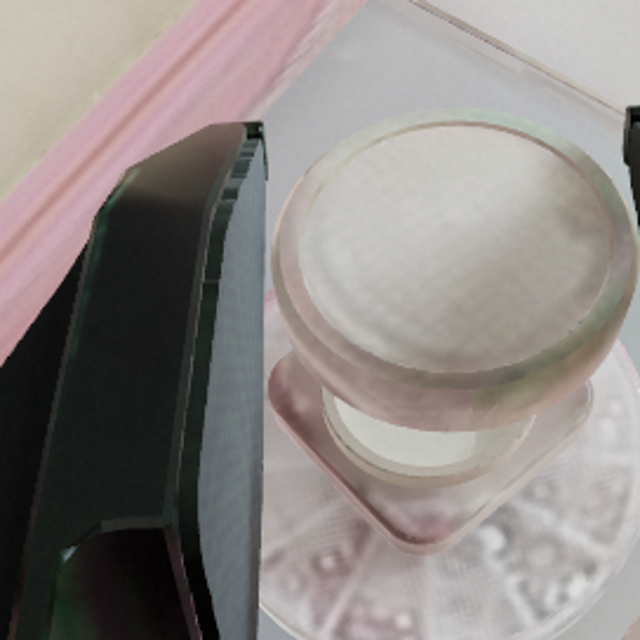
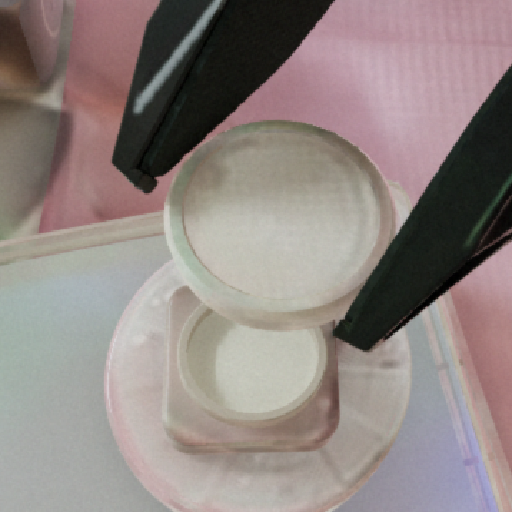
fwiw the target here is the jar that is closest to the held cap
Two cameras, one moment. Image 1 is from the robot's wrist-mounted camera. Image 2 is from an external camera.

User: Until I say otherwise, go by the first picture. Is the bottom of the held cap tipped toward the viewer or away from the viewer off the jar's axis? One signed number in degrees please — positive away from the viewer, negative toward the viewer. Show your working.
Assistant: If it were straight, the held cap would be seen about 27° from end-on
It's seen about 32° from end-on
Its rear end leans 32 - 27 = 5° away from the viewer, so its bottom points toward the viewer
Final answer: -5

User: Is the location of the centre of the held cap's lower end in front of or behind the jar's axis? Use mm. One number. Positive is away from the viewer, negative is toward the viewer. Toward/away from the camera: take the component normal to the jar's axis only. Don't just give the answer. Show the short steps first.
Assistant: The first picture: bottom at [454, 280], jar at [431, 375]
The second picture: bottom at [282, 229], jar at [253, 351]
Let g be the gap along the axis, d the offset away from the first picture's camera, and s the offset to the right in the first picture
s ≈ 1.5 mm
In the first picture it looks 8.5 mm out along the axis: 0.39 g + 0.92 d - 0.01 s = 8.5
In the second picture it looks 17.1 mm out along the axis: 0.33 g - 0.67 d + 0.66 s = 17.1
Solving: g = 36.3 mm, d = -6.1 mm
Final answer: -6.1

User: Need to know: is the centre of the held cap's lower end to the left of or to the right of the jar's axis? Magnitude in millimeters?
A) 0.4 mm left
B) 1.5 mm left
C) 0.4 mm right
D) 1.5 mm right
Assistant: D
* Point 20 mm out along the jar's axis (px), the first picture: [437, 299]
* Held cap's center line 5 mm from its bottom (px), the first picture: [457, 248]
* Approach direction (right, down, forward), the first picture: [-0.01, 0.56, 0.83]
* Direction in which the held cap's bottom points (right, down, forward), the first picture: [-0.01, 0.63, 0.77]
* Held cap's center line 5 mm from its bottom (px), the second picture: [282, 214]
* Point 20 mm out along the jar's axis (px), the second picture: [255, 307]
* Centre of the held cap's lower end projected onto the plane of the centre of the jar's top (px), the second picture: [272, 323]
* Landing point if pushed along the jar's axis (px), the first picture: [440, 423]

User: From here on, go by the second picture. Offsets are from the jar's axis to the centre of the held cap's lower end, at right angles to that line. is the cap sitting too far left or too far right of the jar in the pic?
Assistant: too far right
